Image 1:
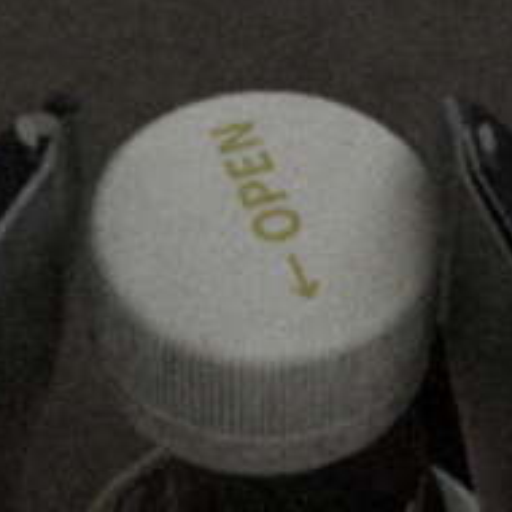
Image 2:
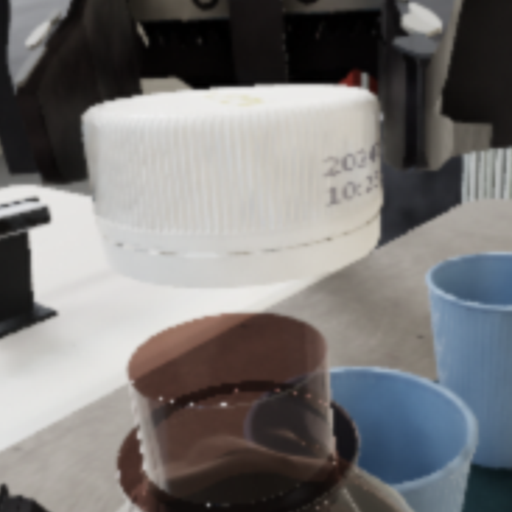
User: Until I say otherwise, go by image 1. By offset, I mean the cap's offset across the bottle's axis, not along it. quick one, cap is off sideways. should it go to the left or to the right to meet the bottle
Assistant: to the right

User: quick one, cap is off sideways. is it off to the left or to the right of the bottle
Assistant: to the left

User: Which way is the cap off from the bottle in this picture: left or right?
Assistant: left

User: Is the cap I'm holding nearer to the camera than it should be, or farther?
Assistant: It's farther than it should be.

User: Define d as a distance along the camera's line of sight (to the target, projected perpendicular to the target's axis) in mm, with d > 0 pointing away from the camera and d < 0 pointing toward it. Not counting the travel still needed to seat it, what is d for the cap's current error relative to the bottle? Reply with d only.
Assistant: 2.1
